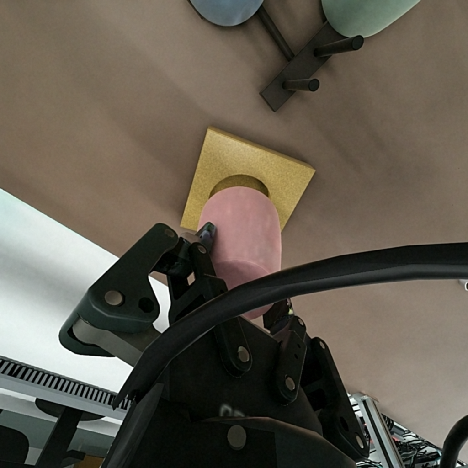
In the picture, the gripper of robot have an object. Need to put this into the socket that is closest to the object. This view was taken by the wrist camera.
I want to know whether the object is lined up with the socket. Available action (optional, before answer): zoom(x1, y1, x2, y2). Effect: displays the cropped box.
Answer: zoom(170, 40, 420, 290)
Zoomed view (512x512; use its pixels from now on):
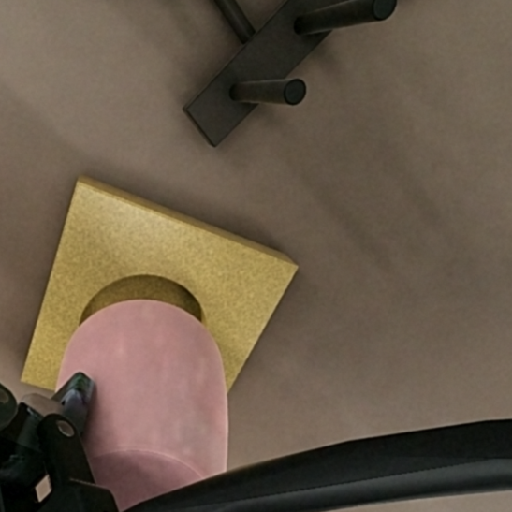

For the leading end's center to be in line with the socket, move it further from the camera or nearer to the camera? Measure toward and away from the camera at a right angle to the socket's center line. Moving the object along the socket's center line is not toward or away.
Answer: further

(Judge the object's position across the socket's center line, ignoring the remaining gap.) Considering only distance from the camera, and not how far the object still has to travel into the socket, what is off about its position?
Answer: It is too close to the camera

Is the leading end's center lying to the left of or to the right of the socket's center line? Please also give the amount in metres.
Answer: left, 0.003 m

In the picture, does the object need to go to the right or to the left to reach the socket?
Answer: It needs to go to the right.

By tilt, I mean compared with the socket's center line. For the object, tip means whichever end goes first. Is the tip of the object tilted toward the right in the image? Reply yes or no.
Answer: yes

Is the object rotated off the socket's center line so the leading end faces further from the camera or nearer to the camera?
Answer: further

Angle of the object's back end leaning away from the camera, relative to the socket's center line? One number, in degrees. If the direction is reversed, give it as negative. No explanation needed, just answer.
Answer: -5.7

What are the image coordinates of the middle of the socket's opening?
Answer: (142, 338)

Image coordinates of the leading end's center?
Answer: (141, 377)

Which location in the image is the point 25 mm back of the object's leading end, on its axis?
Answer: (140, 400)

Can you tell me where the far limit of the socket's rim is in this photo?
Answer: (149, 392)

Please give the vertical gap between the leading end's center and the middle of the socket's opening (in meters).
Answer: 0.068 m

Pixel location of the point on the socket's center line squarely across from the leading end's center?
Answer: (150, 395)

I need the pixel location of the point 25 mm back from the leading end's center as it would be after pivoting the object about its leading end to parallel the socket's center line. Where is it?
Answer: (144, 404)

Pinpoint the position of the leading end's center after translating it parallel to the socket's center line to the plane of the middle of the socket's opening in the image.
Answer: (135, 322)
